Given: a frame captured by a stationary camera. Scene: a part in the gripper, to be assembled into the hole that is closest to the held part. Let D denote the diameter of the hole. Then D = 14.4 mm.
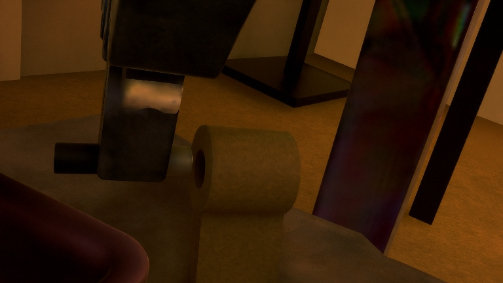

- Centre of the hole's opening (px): (199, 168)
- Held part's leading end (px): (192, 160)
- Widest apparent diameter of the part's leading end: 29 px
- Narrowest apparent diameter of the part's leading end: 7 px
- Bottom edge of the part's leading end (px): (191, 175)
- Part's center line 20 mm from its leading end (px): (133, 159)
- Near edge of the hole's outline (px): (205, 169)
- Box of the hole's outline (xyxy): [194, 149, 205, 189]
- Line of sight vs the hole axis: 75°
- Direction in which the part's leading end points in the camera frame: [0.93, 0.04, 0.35]
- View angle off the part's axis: 76°
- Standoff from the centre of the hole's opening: 4 mm
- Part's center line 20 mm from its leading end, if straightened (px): (133, 158)
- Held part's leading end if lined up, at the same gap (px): (189, 168)
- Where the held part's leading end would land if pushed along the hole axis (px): (202, 161)
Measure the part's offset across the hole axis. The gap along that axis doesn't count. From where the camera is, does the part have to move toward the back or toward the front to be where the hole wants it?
back
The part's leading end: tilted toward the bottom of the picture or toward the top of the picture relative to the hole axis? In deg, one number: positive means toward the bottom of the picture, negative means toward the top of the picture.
-1
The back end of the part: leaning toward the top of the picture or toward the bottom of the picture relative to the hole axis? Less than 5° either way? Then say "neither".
neither
